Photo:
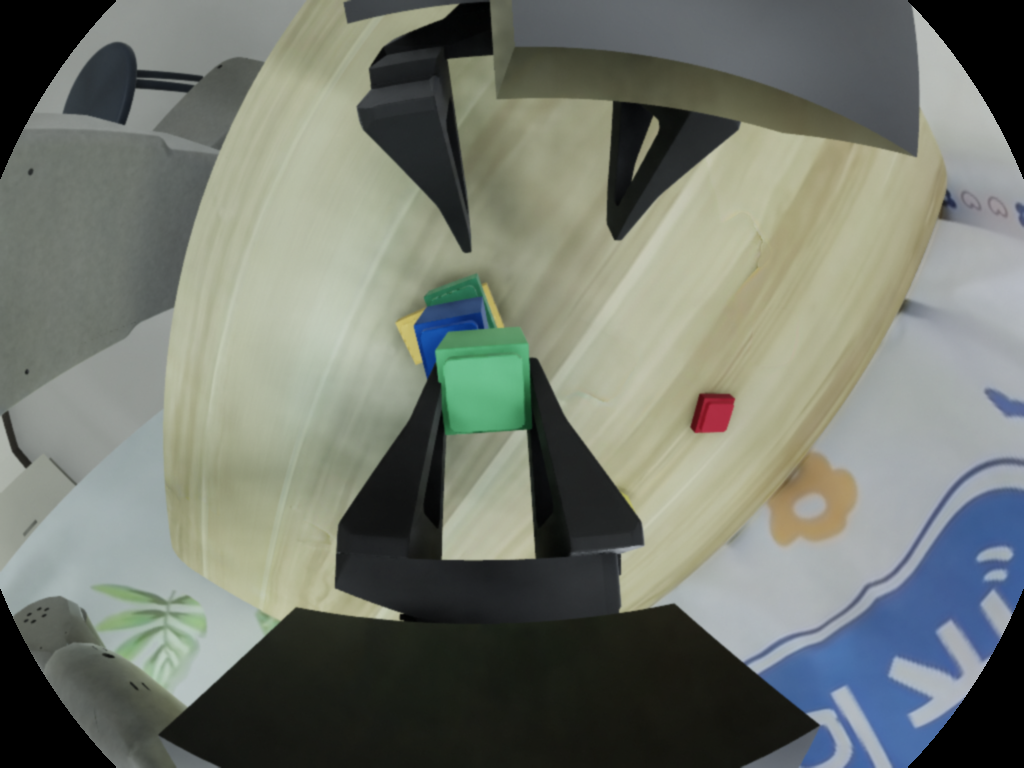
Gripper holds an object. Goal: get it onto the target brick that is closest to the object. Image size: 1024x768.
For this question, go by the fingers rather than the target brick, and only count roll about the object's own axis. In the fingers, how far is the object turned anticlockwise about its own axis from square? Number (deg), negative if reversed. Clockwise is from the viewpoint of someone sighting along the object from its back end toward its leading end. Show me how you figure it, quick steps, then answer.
Across its leading end, its midline runs from (450, 366) to (522, 361)
Square in the fingers, that would run from (450, 364) to (522, 364)
So it's rolled about 4° anticlockwise
So: 4

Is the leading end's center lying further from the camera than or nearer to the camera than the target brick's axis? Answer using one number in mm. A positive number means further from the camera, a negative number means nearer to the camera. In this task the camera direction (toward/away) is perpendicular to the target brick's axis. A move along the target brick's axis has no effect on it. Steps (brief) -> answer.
Leading end at (486, 364), target brick at (452, 354)
Gap along the axis ≈ 4.6 mm
Pushed straight on, it lands at (486, 360)
Its miss has a component of 1.3 px further from the camera
Scale that way ≈ 2.06 px/mm
Offset = 1.3 / 2.06 = 0.6 mm
So: 0.6

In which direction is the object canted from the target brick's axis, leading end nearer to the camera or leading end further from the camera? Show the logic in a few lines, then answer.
If it were straight, the object would be seen about 21° from end-on
It's seen about 14° from end-on
Its back end leans 21 - 14 = 7° nearer to the camera, so its leading end points further from the camera
So: Further

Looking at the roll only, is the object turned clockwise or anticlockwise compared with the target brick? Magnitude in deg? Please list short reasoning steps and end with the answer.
Across its leading end, its midline runs from (450, 366) to (522, 361)
Matched to the target brick, that would run from (451, 370) to (521, 358)
So it's rolled about 6° clockwise
So: 6 degrees clockwise

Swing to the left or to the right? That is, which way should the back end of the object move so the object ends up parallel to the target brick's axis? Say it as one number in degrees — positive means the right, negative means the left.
1
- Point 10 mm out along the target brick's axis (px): (450, 362)
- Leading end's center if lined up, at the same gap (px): (451, 358)
